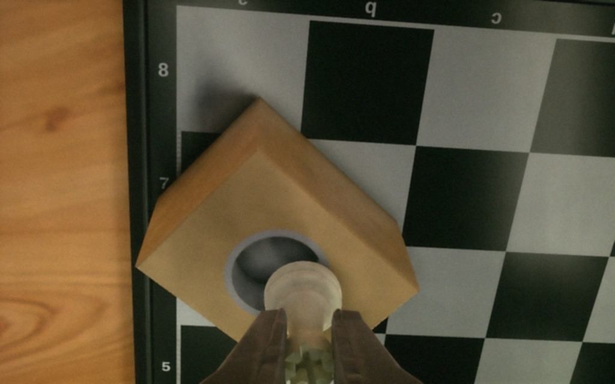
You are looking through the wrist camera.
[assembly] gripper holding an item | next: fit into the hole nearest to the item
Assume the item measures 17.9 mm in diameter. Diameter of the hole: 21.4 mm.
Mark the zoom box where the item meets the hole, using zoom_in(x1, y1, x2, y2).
zoom_in(150, 114, 420, 384)
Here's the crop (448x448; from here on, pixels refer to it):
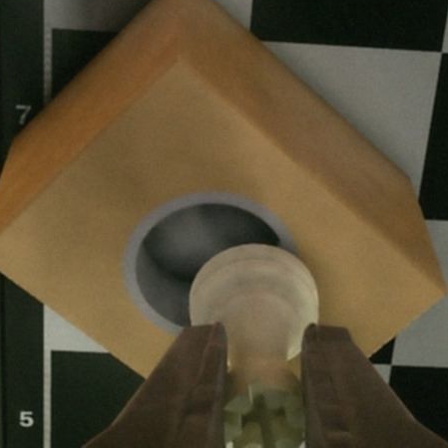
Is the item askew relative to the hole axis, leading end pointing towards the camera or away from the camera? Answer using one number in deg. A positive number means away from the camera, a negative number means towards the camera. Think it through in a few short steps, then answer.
Leading end at (253, 297)
20 mm back along its center line: (260, 387)
If it were straight, that would be at (259, 387)
The difference has a component of 0.3 px towards the camera
At about 6.41 px/mm, that's 0.3 / 6.41 = 0.0 mm
Its tail end leans asin(0.0 / 20) = 0° that way
Answer: 0
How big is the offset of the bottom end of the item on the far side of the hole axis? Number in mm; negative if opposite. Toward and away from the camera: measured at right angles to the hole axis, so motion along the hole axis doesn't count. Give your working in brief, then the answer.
Leading end at (253, 297), hole at (211, 269)
Gap along the axis ≈ 2.5 mm
Pushed straight in, it lands at (252, 287)
Its miss has a component of 20.2 px away from the camera
Scale that way ≈ 5.94 px/mm
Offset = 20.2 / 5.94 = 3.4 mm
Answer: 3.4
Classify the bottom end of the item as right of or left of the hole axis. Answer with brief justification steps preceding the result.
Leading end at (253, 297), hole at (211, 269)
Gap along the axis ≈ 2.5 mm
Pushed straight in, it lands at (252, 287)
Its miss has a component of 40.7 px right
Scale that way ≈ 7.06 px/mm
Offset = 40.7 / 7.06 = 5.8 mm
Answer: Right
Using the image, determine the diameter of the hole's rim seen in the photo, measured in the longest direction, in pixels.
152 px
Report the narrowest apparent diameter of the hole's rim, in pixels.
128 px
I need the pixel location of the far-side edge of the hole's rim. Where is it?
(214, 331)
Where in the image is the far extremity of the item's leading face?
(254, 349)
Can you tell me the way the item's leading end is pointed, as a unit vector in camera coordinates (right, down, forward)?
[-0.05, -0.43, 0.90]
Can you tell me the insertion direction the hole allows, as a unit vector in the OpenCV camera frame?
[-0.04, -0.43, 0.90]
